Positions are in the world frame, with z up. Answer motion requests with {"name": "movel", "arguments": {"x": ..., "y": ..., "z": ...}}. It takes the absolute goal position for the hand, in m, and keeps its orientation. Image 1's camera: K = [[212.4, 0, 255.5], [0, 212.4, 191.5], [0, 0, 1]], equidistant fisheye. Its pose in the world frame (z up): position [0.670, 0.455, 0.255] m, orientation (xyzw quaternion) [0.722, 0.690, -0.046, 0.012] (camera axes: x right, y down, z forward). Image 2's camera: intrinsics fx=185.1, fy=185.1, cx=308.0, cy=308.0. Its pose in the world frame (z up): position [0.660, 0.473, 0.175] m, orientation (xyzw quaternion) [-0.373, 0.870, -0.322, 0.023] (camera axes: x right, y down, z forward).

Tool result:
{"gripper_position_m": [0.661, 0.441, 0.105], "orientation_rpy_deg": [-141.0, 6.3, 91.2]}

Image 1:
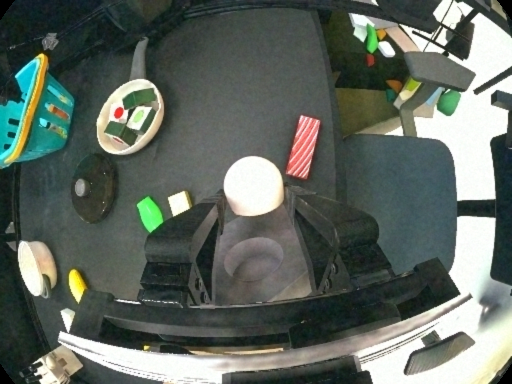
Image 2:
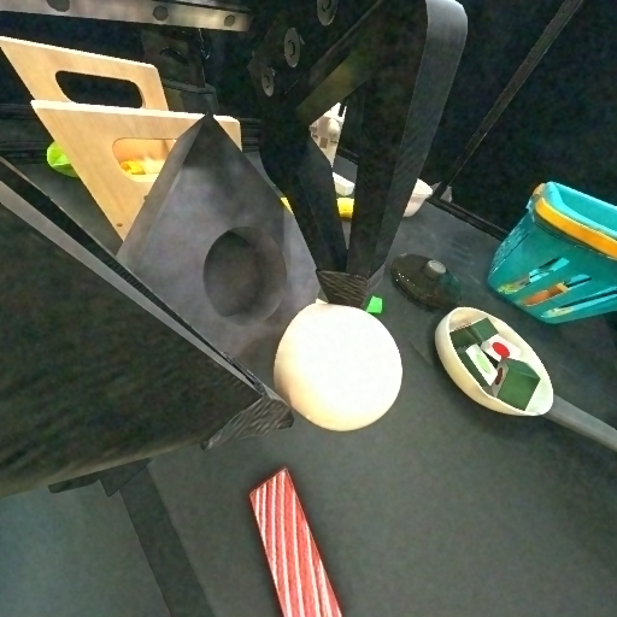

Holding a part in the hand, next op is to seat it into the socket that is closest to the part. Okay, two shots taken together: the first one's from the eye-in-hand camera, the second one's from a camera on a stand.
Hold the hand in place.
{"name": "movel", "arguments": {"x": 0.661, "y": 0.441, "z": 0.105}}
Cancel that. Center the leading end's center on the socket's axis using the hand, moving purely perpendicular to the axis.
{"name": "movel", "arguments": {"x": 0.674, "y": 0.433, "z": 0.124}}
